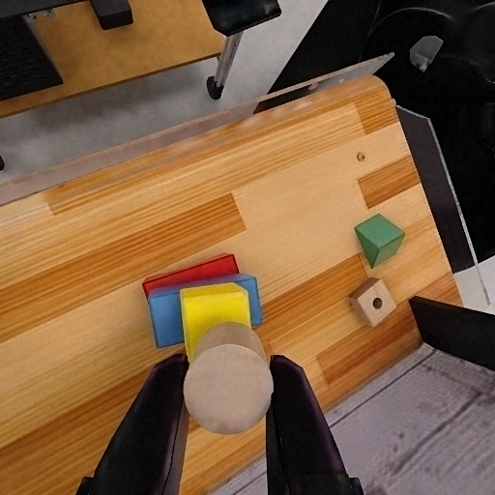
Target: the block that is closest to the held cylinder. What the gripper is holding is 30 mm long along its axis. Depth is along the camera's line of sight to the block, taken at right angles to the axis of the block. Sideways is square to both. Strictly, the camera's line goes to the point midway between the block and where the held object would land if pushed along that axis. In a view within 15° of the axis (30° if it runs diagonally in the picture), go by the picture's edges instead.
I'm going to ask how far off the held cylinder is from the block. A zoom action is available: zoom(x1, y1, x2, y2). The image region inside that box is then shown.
zoom(130, 290, 330, 490)
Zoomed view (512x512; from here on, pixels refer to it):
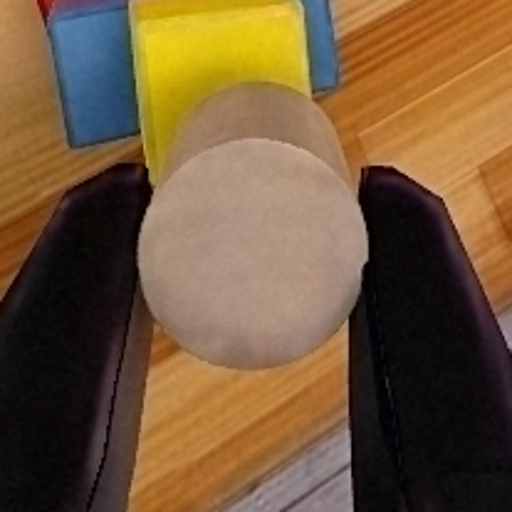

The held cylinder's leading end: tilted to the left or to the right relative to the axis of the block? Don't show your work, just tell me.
Right

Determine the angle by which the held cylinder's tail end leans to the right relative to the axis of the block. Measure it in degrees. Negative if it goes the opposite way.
-10

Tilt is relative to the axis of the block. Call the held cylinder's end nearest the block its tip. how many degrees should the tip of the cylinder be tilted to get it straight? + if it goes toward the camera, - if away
+8°

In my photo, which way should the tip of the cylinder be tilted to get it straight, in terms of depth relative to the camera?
Toward the camera

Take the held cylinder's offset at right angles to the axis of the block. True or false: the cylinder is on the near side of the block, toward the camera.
False

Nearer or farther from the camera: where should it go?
nearer

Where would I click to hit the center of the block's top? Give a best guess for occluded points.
(229,92)

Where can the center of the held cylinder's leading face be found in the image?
(256,166)

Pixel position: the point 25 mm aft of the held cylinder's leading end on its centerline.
(254,237)

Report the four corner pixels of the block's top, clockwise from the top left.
(133,24), (304,0), (318,156), (150,190)

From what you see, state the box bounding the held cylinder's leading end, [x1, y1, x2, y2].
[168, 79, 342, 253]

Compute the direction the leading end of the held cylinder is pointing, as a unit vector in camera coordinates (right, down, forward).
[-0.05, 0.02, 1.00]

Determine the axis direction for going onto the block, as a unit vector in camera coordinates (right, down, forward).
[-0.27, -0.01, 0.96]

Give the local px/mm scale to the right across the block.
5.9

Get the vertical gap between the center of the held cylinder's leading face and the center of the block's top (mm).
10.6 mm

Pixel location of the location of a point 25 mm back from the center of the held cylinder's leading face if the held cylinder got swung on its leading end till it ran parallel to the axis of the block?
(296,239)

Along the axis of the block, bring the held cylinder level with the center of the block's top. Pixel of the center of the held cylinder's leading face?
(243,144)
